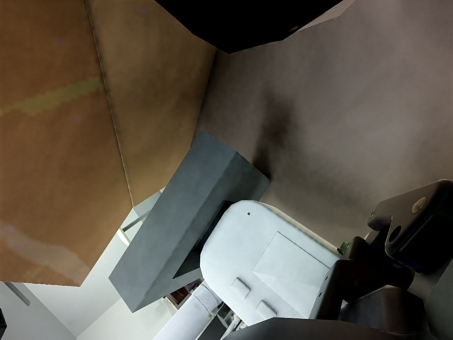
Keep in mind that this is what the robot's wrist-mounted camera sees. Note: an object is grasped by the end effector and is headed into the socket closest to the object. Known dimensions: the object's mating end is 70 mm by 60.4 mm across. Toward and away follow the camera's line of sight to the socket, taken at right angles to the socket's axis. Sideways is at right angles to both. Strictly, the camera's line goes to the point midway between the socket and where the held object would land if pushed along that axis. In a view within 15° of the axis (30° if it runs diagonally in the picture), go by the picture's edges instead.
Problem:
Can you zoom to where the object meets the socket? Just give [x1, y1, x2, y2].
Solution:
[140, 80, 370, 310]
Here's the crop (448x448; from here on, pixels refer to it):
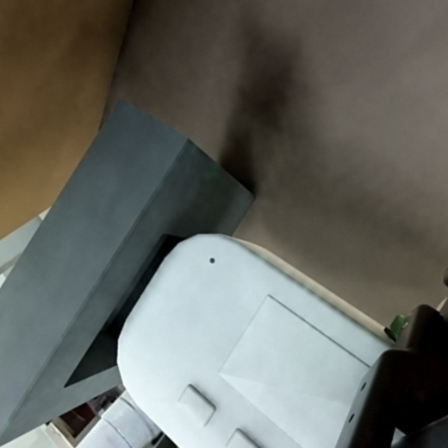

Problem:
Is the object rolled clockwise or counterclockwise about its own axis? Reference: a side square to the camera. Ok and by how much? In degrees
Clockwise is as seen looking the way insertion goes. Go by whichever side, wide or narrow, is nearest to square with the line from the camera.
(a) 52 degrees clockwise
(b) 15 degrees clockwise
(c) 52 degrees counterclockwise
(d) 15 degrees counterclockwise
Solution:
d

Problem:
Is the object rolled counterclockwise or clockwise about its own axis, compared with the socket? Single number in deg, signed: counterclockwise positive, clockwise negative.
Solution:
0

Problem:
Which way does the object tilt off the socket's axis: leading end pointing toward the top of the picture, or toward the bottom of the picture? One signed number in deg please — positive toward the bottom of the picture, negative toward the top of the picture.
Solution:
1
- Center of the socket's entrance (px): (146, 305)
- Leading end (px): (173, 285)
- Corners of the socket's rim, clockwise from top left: (162, 233), (210, 242), (135, 357), (61, 389)
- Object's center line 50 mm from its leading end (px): (269, 362)
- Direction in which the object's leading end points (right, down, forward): [-0.76, -0.49, 0.43]
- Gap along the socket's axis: 5 mm
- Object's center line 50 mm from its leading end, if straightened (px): (268, 364)
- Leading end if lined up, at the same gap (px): (155, 312)
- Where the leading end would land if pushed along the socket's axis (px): (164, 278)
